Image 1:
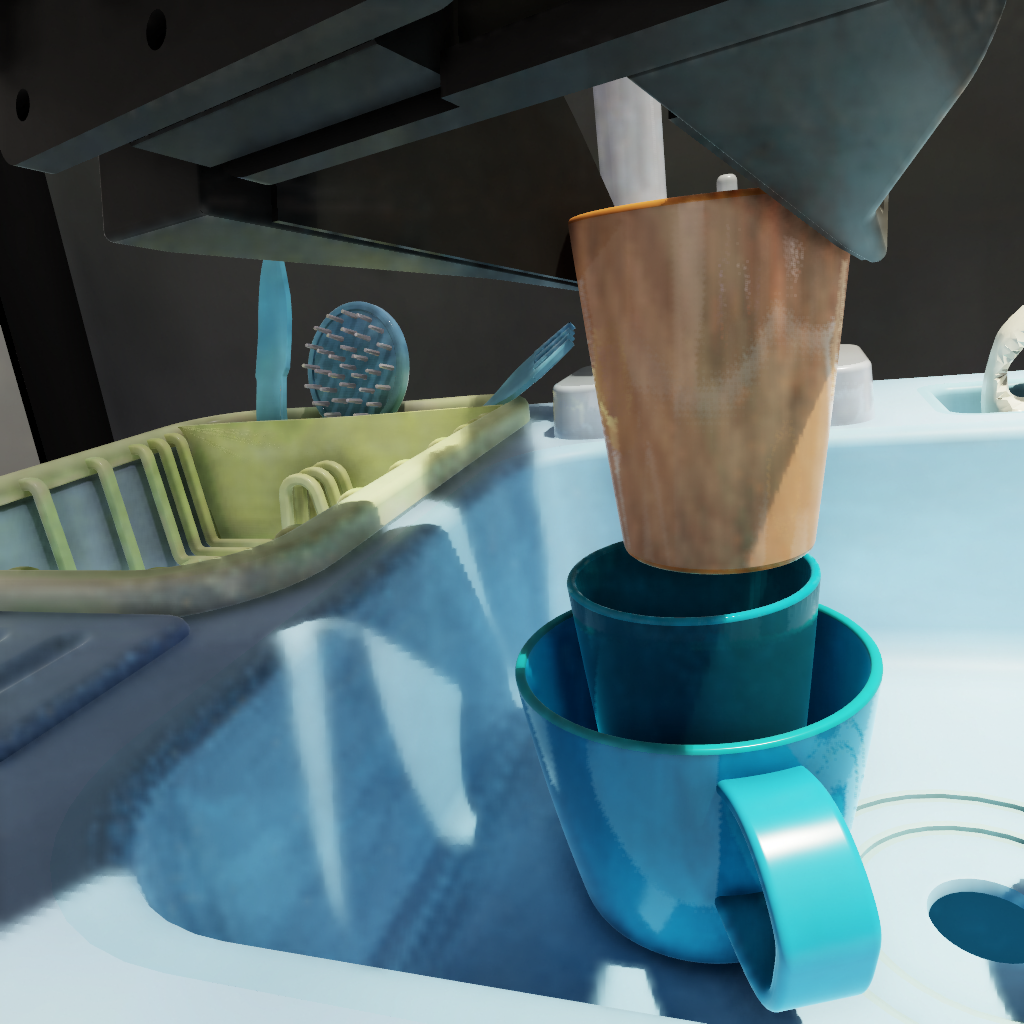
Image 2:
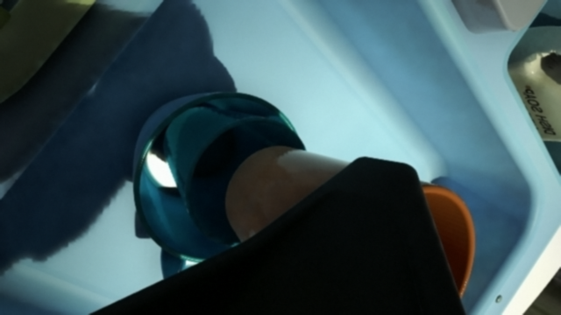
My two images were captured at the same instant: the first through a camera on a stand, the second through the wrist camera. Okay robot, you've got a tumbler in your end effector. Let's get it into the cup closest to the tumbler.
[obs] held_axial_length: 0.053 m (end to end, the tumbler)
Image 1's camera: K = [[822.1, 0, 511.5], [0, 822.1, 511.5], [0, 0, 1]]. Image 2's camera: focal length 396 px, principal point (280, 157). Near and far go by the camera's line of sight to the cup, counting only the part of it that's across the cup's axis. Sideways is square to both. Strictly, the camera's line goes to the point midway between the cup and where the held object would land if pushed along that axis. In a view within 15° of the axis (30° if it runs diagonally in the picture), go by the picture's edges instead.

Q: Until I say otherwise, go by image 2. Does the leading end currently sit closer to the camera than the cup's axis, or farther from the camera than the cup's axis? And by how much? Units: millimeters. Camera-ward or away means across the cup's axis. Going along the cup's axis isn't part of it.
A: 5 mm farther
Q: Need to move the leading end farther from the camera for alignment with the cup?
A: no
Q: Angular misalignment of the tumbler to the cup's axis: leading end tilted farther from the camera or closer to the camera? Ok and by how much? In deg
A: 1° closer
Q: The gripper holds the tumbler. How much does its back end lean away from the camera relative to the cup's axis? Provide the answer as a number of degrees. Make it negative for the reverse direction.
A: 1
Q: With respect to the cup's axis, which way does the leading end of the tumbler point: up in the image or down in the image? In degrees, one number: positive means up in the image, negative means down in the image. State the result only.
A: -1
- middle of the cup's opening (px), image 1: (689, 569)
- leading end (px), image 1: (717, 544)
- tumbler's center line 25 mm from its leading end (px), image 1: (712, 392)
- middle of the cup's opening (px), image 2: (253, 184)
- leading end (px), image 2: (271, 194)
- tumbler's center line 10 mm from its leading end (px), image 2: (288, 206)
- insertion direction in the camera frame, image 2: [-0.47, -0.27, 0.84]
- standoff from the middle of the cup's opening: 4 mm
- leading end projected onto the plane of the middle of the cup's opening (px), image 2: (265, 189)
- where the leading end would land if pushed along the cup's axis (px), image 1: (718, 566)
